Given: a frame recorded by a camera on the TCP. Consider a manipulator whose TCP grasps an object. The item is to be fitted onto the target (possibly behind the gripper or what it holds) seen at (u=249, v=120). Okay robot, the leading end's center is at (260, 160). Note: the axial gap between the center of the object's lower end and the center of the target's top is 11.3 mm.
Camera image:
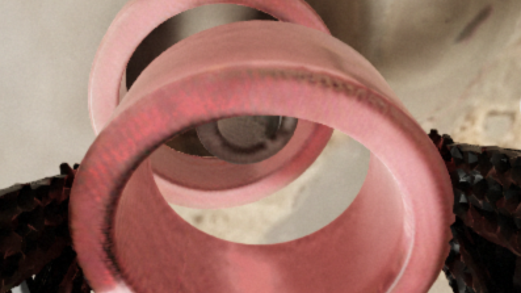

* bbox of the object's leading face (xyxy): [116, 18, 402, 264]
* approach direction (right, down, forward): [-0.20, -0.40, 0.90]
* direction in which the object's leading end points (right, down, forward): [-0.01, -0.43, 0.90]
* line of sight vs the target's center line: 28°
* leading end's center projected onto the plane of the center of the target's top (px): (251, 138)
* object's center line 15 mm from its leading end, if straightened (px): (274, 196)
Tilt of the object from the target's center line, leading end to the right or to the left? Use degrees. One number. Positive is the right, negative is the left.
11
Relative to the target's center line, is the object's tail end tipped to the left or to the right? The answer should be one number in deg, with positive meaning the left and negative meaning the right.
11
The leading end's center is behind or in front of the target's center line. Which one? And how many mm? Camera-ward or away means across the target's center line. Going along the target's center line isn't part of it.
5 mm behind
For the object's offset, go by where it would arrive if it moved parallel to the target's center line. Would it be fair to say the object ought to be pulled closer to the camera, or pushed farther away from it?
pulled
